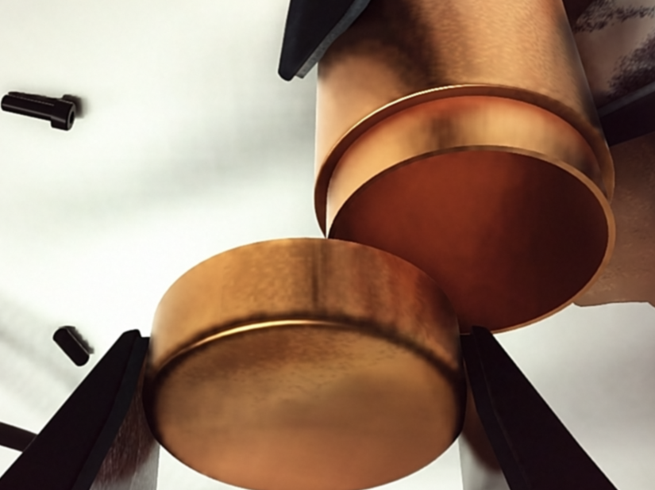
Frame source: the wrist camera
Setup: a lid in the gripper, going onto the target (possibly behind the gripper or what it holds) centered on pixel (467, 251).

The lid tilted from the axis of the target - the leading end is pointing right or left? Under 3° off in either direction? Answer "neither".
neither
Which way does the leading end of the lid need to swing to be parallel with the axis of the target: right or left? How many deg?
right, 1°
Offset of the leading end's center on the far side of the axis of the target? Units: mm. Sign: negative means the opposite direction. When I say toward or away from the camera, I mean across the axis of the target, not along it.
+6.5
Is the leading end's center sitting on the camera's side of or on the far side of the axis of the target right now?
far side
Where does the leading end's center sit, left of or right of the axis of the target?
left
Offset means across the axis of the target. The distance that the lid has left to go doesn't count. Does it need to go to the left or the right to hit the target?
right
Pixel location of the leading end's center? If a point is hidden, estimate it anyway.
(304, 339)
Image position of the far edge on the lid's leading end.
(316, 421)
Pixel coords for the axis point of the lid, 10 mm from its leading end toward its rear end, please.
(304, 418)
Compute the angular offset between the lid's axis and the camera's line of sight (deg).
53°
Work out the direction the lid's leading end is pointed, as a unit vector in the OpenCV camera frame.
[0.02, -0.70, 0.71]
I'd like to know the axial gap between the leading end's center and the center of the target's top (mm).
6.1 mm
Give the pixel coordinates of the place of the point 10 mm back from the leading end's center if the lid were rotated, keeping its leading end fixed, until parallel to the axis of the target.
(301, 418)
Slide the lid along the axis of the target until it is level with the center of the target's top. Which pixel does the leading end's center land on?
(305, 295)
